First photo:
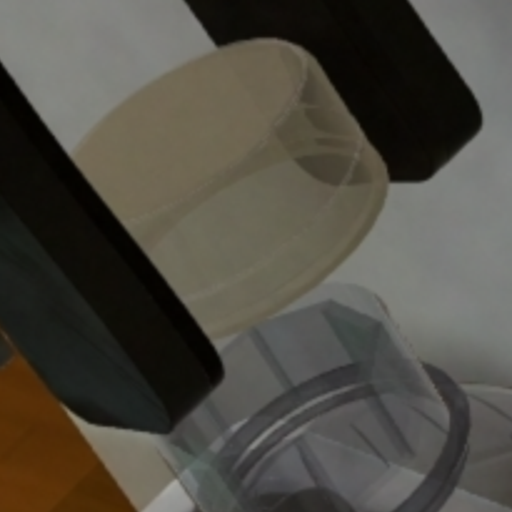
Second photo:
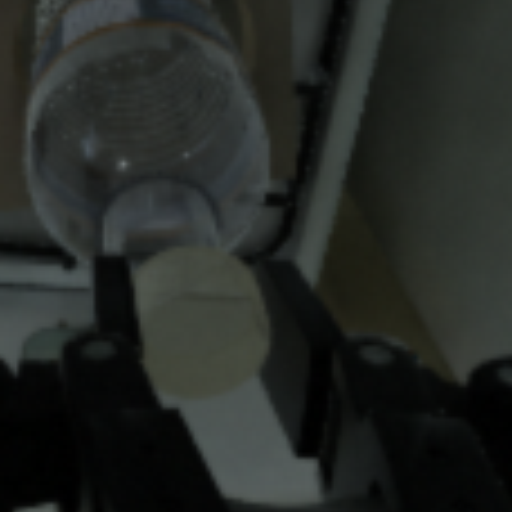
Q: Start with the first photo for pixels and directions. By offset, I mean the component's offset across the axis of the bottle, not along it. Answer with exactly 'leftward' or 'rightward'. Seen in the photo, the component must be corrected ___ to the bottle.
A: leftward
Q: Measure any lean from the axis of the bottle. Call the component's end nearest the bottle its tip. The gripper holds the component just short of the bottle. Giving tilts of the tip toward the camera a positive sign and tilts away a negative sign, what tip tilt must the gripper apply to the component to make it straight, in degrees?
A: -2°
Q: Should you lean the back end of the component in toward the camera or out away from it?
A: toward
